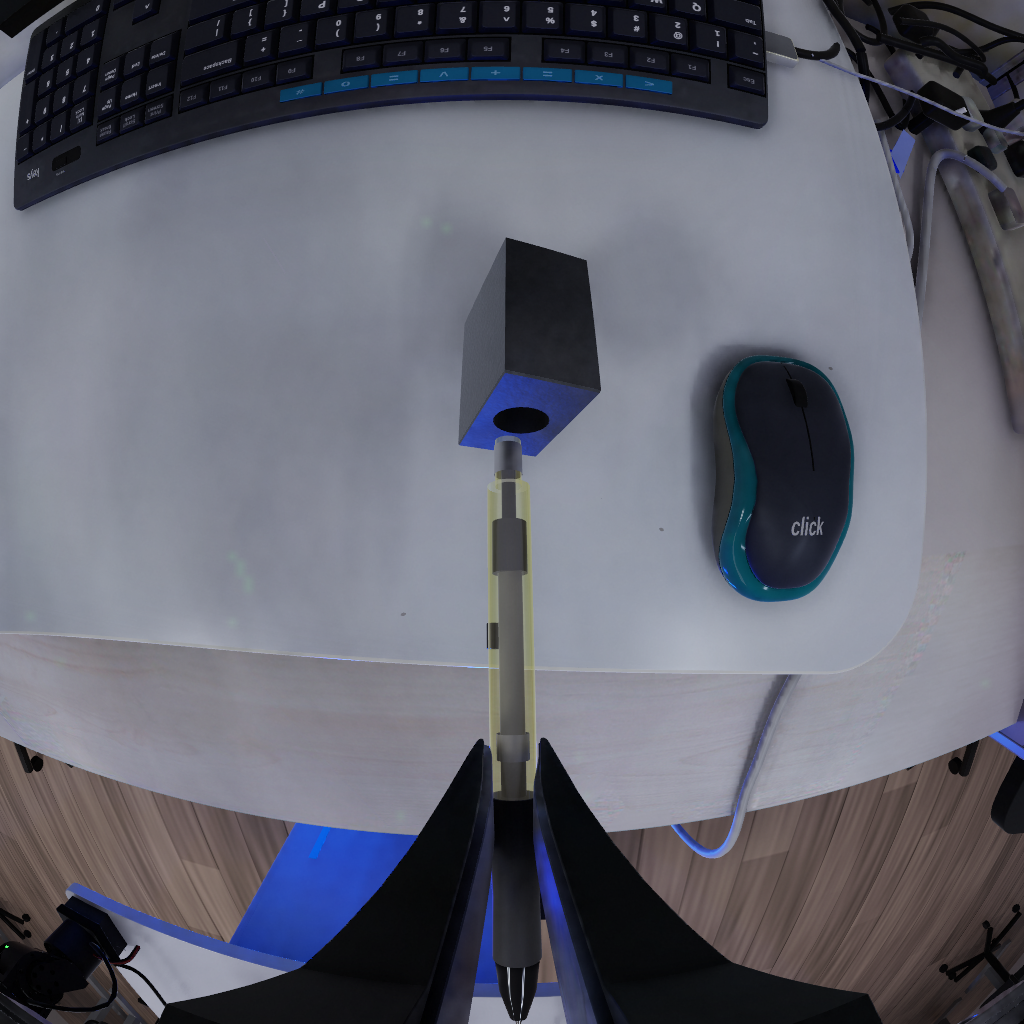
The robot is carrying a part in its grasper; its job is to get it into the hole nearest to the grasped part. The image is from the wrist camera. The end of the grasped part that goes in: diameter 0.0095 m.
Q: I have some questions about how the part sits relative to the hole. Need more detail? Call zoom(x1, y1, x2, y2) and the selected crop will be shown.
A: zoom(380, 370, 600, 590)
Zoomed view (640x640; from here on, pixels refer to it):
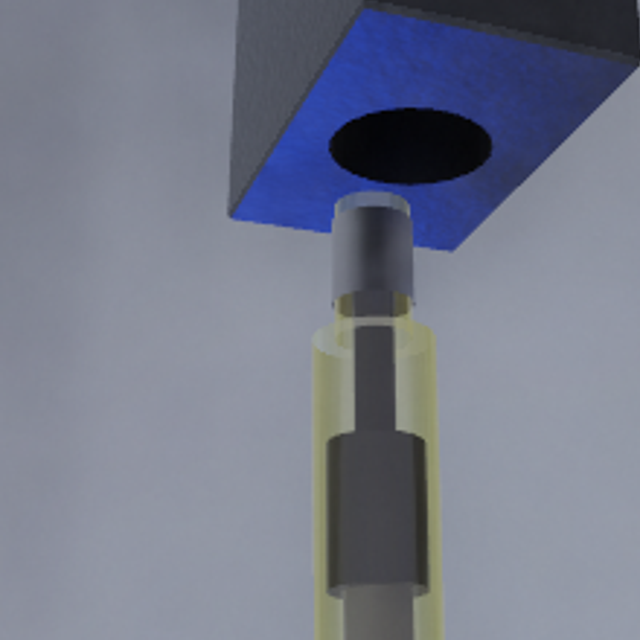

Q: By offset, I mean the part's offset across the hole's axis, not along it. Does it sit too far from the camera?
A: No.

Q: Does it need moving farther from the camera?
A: Yes.

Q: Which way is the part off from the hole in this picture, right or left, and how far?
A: Left, 3 mm

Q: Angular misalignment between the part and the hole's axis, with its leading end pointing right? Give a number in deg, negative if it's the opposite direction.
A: -1

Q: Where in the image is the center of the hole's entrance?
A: (410, 148)

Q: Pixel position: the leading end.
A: (371, 207)

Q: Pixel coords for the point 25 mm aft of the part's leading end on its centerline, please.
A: (376, 512)

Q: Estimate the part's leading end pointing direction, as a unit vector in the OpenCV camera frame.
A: [-0.02, -0.95, 0.31]

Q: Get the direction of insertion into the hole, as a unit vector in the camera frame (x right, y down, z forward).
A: [0.00, -0.95, 0.31]

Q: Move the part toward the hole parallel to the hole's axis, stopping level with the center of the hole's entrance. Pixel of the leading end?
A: (371, 134)
